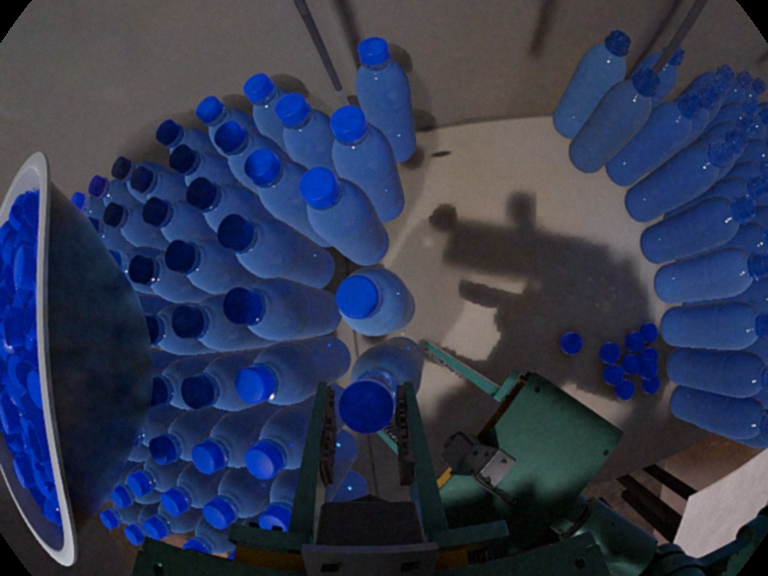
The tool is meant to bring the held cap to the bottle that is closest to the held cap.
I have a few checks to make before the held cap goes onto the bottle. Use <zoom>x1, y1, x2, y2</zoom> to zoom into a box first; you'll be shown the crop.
<zoom>320, 350, 420, 450</zoom>
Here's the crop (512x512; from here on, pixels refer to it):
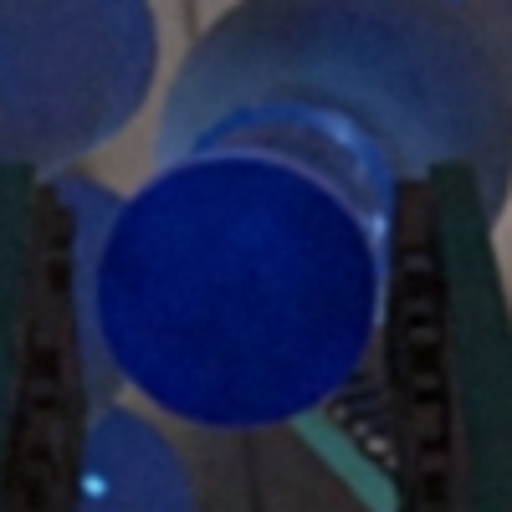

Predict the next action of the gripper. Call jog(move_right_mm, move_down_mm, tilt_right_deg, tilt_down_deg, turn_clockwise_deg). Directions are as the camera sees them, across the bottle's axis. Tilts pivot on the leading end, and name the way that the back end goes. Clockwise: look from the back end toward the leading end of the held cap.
jog(-2.2, 2.8, -11, 9, 0)
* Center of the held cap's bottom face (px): (237, 280)
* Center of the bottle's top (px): (265, 242)
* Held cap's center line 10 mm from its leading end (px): (237, 291)
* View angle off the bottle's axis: 18°
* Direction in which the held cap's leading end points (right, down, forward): [-0.06, 0.25, 0.97]
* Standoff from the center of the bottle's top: 28 mm
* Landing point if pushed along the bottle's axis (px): (282, 221)
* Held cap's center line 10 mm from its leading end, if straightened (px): (217, 305)
